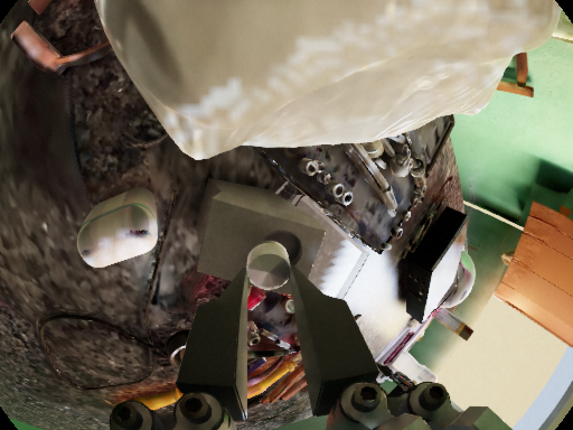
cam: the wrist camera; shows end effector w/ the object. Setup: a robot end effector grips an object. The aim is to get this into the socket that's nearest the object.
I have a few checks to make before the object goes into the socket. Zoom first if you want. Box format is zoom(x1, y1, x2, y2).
zoom(210, 180, 340, 310)
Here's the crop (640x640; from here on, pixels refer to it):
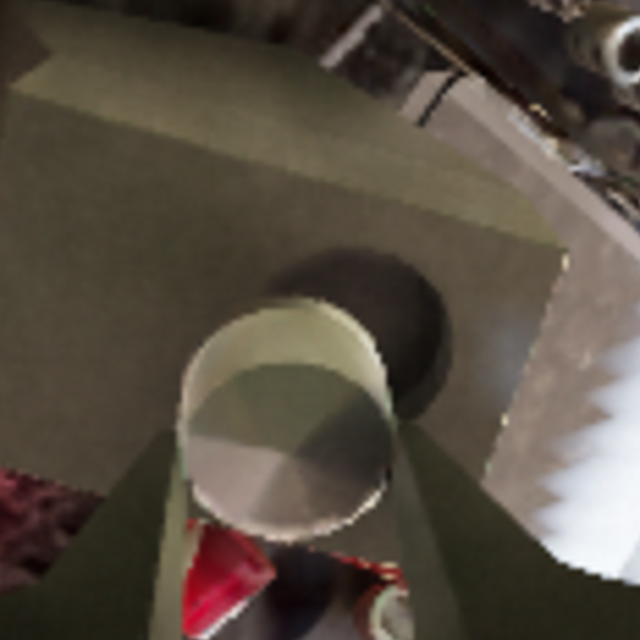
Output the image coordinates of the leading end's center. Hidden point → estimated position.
[283, 384]
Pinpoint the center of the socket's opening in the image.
[348, 349]
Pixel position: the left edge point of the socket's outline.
[242, 359]
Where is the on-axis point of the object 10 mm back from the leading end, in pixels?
[287, 439]
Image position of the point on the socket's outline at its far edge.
[357, 444]
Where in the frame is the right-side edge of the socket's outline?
[454, 338]
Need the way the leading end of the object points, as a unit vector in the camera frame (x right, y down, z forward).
[-0.10, -0.30, 0.95]
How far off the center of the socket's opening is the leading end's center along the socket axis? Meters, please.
0.0185 m
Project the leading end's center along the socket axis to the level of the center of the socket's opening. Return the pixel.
[281, 314]
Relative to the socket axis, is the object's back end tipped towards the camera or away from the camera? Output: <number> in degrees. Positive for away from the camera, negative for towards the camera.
4.2
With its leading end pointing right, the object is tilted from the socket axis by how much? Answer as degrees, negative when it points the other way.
-0.6
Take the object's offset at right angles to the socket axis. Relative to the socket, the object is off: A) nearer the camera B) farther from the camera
A
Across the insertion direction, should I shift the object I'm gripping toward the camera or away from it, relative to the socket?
I should shift it away from the camera.
